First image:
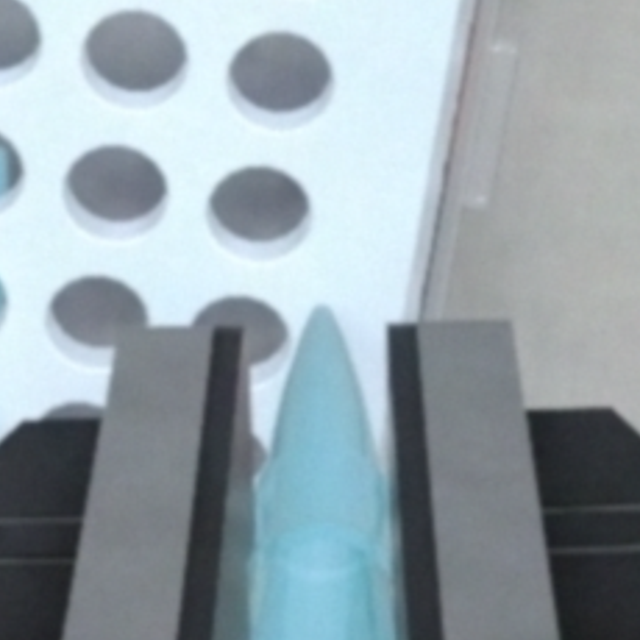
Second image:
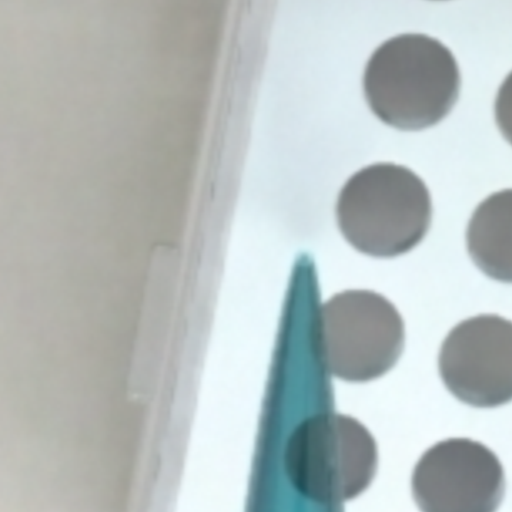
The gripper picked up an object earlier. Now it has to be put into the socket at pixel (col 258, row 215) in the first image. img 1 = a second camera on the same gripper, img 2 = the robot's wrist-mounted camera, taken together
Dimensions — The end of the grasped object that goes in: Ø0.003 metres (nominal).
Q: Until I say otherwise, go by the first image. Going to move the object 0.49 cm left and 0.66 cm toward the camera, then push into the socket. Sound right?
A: No. Tilt the object's back end 12 deg away from the camera, pivoting on its leading end. Then make that move, and push it straight in.
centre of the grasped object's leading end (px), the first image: (321, 314)
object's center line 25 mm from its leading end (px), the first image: (322, 398)
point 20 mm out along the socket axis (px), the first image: (251, 333)
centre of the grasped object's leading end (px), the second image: (304, 257)
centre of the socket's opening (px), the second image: (357, 335)
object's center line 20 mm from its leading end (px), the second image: (299, 376)
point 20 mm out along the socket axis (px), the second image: (363, 404)
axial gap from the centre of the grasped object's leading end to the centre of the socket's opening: 0.25 cm
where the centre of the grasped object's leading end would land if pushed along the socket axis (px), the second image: (304, 250)
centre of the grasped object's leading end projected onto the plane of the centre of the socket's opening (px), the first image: (322, 299)

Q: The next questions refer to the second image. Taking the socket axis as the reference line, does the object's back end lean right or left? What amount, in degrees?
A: left, 1 deg

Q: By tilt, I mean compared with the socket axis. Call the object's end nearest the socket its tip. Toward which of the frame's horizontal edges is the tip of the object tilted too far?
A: Toward the top edge

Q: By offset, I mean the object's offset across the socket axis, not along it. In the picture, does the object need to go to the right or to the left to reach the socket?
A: It needs to go to the right.

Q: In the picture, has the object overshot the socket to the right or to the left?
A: It has overshot to the left.
